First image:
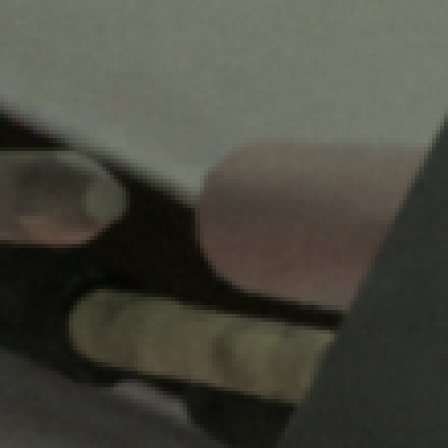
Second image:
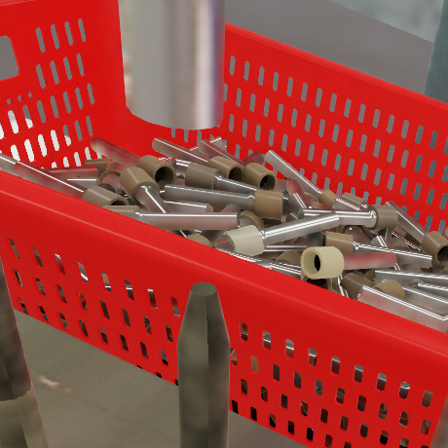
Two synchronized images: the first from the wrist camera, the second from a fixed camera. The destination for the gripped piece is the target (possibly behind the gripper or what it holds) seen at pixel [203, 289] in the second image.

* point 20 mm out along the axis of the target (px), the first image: (184,203)
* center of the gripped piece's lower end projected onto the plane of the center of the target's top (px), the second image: (181,282)
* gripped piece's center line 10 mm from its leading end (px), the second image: (174,33)

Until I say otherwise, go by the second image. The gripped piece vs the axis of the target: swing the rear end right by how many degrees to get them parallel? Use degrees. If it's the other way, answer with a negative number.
0

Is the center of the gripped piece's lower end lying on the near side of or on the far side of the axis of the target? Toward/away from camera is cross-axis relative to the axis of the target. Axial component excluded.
far side
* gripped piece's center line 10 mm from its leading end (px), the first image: (321,223)

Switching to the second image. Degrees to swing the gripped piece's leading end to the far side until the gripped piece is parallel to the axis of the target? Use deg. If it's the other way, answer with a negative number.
1
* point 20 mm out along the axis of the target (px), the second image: (203,179)
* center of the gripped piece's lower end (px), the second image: (176,111)
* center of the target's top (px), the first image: (106,200)
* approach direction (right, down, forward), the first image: [-0.51, -0.05, 0.86]
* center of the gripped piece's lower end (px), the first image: (269,217)
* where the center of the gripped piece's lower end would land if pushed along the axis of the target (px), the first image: (146,210)
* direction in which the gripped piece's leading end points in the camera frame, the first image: [-0.52, -0.07, 0.85]

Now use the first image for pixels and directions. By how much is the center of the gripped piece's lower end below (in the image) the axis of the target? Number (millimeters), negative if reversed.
1

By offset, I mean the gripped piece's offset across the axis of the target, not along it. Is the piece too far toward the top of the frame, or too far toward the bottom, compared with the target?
Too far toward the bottom
